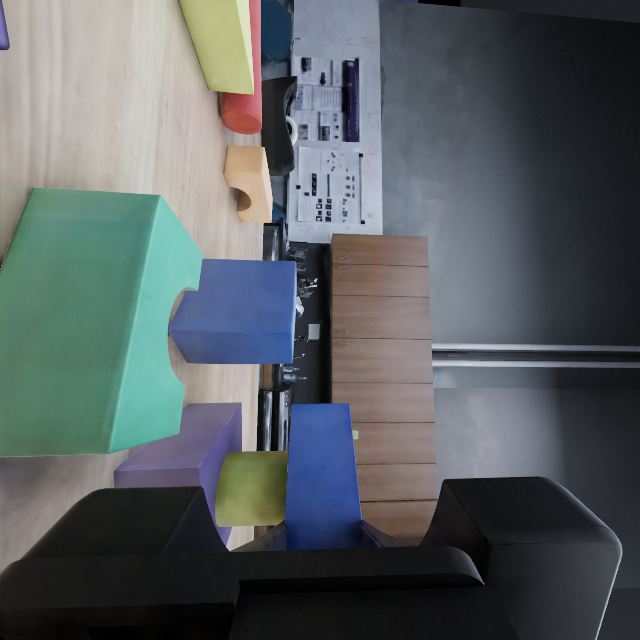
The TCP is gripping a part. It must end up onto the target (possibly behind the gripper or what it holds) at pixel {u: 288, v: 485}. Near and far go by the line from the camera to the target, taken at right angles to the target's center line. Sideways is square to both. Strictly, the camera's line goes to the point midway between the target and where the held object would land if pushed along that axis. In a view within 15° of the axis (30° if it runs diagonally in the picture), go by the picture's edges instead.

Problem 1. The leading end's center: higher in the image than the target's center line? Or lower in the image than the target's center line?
Lower

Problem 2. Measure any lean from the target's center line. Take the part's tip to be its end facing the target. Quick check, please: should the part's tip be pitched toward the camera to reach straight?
Yes

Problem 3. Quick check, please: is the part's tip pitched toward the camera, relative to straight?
No

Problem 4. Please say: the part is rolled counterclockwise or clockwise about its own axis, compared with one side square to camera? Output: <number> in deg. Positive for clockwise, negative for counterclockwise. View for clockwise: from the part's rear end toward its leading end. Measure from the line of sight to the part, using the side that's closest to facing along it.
11
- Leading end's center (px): (292,487)
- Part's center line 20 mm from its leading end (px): (324,487)
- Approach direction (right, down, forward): [-1.00, -0.01, -0.06]
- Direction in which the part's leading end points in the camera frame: [-1.00, 0.02, -0.01]
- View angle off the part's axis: 85°
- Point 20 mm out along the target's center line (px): (320,484)
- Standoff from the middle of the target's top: 2.8 mm
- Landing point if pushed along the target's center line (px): (288,488)
